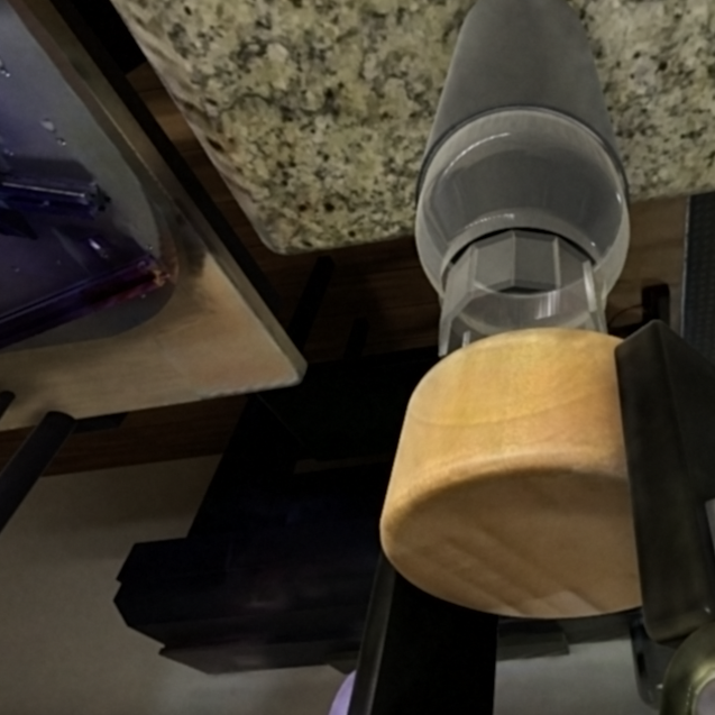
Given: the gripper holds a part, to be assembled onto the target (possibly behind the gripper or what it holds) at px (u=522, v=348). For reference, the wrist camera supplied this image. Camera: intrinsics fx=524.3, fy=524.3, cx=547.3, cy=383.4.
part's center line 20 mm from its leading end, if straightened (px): x=555, y=540

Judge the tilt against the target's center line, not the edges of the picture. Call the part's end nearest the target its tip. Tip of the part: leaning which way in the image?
Right
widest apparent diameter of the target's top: 169 px
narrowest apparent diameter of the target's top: 123 px
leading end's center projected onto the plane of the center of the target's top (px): x=544, y=289
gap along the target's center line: 41 mm
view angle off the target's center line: 43.7°
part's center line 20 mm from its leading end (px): x=552, y=539

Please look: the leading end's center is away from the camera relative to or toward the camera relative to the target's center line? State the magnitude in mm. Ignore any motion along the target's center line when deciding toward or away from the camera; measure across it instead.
toward, 19 mm

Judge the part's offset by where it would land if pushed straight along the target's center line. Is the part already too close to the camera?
Yes
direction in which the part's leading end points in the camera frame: [0.00, -0.72, 0.69]

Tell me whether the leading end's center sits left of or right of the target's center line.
right

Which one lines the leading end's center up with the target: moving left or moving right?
left
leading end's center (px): x=550, y=433

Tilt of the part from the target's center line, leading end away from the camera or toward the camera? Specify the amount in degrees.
away, 1.4°

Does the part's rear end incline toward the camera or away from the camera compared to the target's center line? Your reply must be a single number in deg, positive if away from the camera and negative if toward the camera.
-1.4
